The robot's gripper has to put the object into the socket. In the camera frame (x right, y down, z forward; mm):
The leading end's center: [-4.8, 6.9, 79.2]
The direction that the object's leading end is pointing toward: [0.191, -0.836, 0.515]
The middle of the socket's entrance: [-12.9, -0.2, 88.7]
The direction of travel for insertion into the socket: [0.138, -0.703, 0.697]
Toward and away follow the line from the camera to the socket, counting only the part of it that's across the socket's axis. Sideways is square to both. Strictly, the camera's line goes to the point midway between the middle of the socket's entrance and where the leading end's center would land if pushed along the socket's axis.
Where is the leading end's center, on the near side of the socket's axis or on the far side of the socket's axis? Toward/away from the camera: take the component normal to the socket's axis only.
near side

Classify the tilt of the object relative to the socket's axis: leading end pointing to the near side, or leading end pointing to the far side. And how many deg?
near side, 13.3°

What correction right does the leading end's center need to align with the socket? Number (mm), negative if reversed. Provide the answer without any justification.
-8.9
